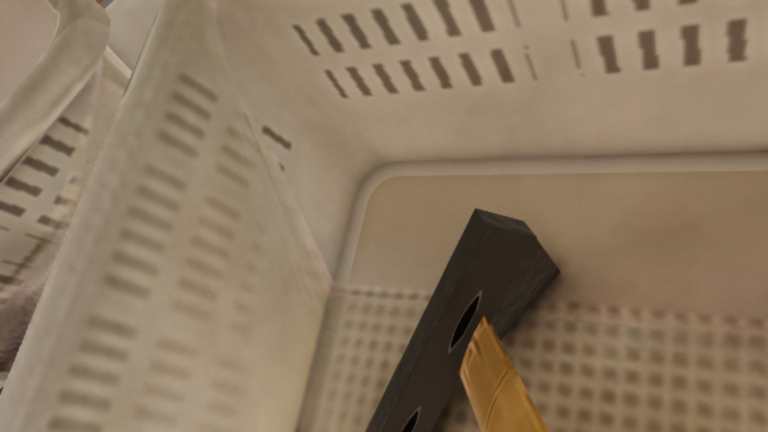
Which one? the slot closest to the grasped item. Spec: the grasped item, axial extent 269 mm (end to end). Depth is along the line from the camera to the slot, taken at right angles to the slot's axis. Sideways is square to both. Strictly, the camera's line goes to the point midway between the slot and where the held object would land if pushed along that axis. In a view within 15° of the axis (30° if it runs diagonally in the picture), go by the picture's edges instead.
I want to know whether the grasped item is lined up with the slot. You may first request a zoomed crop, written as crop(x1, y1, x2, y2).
crop(380, 192, 620, 432)
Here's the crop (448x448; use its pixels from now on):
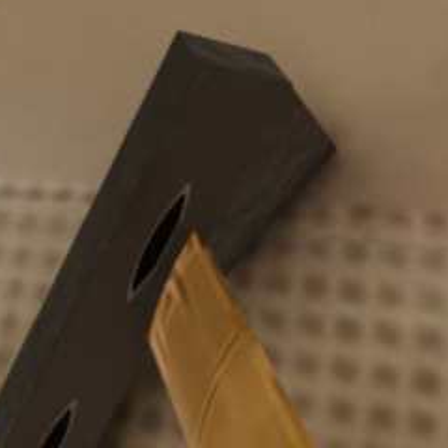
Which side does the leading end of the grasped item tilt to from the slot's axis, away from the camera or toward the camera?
Away
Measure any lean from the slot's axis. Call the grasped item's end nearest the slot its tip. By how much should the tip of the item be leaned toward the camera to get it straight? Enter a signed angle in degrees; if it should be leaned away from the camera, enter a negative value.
13.1°
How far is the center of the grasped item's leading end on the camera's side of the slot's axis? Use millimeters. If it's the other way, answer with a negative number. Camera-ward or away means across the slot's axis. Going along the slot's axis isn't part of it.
+6.3
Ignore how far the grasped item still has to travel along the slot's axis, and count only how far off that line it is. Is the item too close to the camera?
Yes.
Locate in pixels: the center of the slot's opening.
(157, 243)
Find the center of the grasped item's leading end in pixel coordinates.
(172, 283)
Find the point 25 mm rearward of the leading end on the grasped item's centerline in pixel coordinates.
(196, 339)
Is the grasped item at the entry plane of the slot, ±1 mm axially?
No
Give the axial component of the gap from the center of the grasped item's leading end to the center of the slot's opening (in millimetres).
21.5 mm
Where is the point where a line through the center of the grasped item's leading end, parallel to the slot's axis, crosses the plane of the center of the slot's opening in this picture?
(145, 230)
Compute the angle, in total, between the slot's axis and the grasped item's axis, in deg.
13.1 degrees
